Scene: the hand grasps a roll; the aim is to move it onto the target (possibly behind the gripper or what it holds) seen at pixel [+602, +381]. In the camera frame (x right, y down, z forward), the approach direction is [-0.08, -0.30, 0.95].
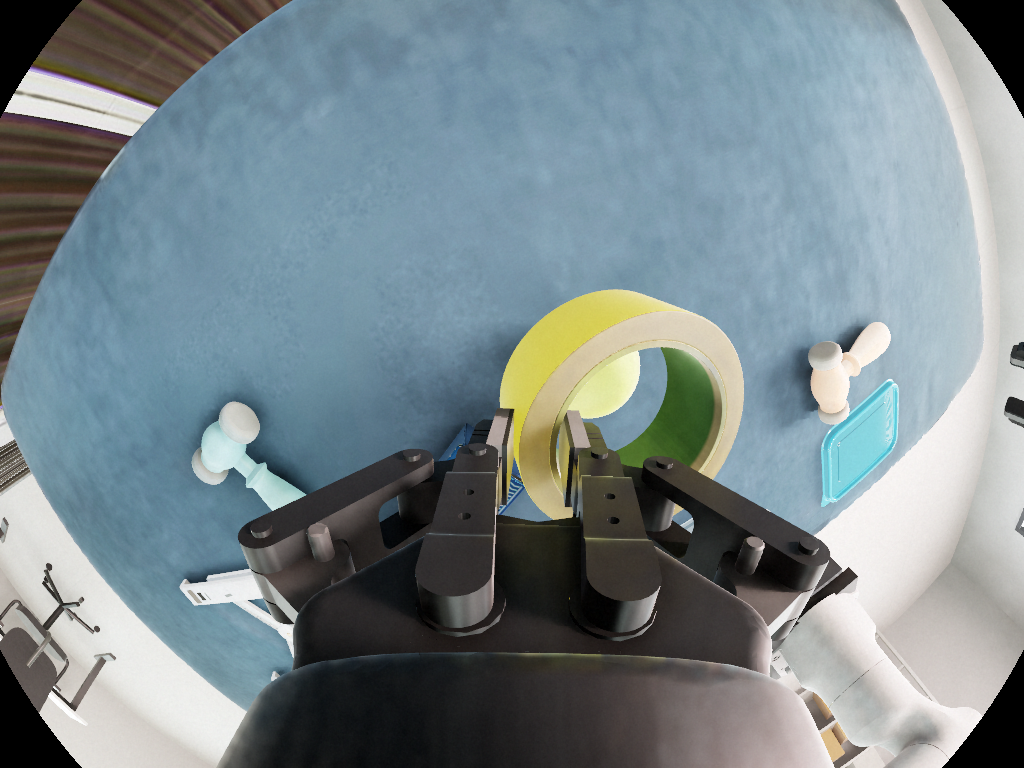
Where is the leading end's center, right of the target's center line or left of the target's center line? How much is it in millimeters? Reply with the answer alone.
Left, 5.3 mm
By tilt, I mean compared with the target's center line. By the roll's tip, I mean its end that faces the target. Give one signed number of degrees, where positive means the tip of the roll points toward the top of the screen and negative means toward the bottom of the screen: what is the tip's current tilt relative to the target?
4
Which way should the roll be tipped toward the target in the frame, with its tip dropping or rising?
dropping
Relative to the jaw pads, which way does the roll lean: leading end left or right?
Left
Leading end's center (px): x=602, y=391
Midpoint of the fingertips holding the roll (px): x=537, y=439
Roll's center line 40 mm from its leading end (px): x=637, y=427
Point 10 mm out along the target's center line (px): x=608, y=387
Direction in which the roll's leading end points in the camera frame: [-0.17, -0.36, 0.92]
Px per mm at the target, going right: 1.7
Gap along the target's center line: 17.1 mm
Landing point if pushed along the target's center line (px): x=593, y=381
